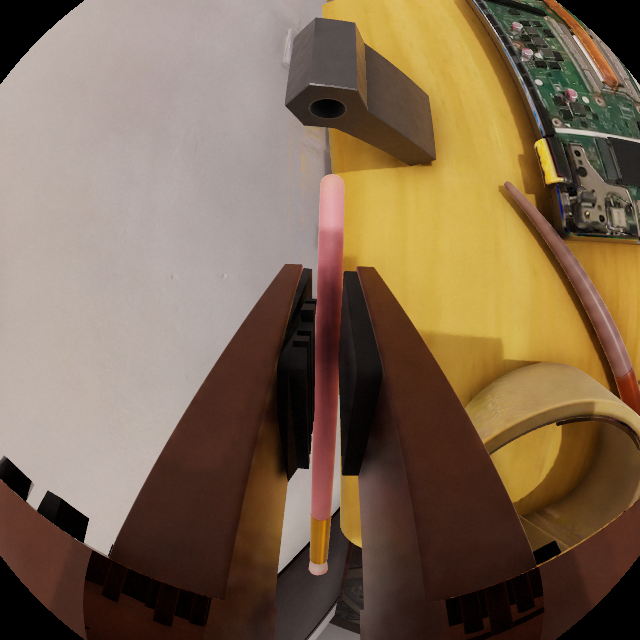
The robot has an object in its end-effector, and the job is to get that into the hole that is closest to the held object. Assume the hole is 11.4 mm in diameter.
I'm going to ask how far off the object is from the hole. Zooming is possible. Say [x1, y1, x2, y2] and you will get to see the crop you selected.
[200, 0, 470, 270]
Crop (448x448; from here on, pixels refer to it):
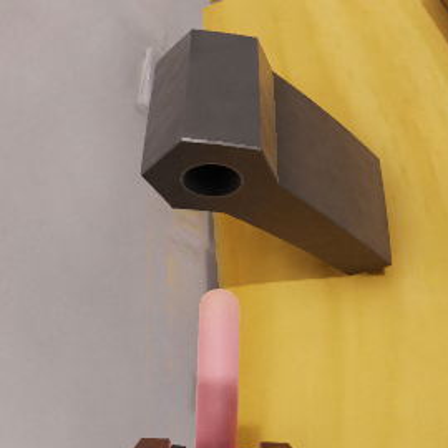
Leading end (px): (219, 292)
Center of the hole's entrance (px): (211, 181)
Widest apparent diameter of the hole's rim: 59 px
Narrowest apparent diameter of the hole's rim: 32 px
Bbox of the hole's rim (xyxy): [182, 164, 241, 196]
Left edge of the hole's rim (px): (182, 180)
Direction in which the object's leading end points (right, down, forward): [0.03, -0.99, -0.11]
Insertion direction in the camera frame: [0.04, -0.99, -0.12]
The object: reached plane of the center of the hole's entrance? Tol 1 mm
No
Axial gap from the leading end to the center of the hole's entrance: 2.7 cm
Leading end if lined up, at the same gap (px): (207, 299)
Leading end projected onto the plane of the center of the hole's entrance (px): (223, 171)
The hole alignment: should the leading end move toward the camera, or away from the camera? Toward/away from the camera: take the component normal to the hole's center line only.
Away
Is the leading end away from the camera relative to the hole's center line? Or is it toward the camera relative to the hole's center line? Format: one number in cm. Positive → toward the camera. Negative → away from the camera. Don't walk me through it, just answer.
+0.4
